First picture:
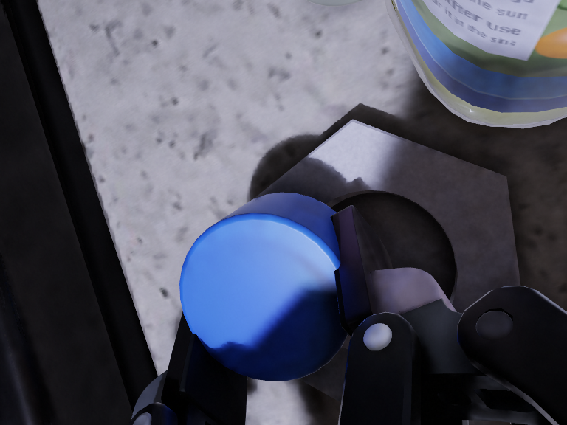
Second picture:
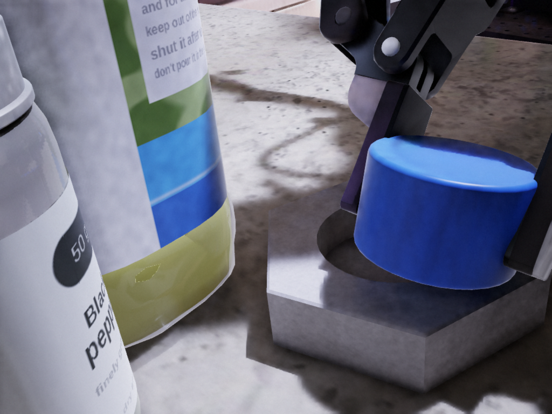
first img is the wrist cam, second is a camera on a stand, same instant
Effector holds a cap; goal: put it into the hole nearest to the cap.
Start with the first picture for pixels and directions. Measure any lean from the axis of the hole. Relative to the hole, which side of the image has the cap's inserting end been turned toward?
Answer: Left

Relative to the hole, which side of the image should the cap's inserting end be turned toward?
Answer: Right

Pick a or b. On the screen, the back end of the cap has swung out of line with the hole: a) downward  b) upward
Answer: a

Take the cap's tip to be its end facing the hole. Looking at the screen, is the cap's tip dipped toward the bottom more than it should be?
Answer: No

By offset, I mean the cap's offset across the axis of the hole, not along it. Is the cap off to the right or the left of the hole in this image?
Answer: The left

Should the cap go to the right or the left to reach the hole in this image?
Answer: The right

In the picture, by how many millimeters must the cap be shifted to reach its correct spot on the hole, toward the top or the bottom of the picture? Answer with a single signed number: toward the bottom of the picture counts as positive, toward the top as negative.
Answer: +2.2 mm
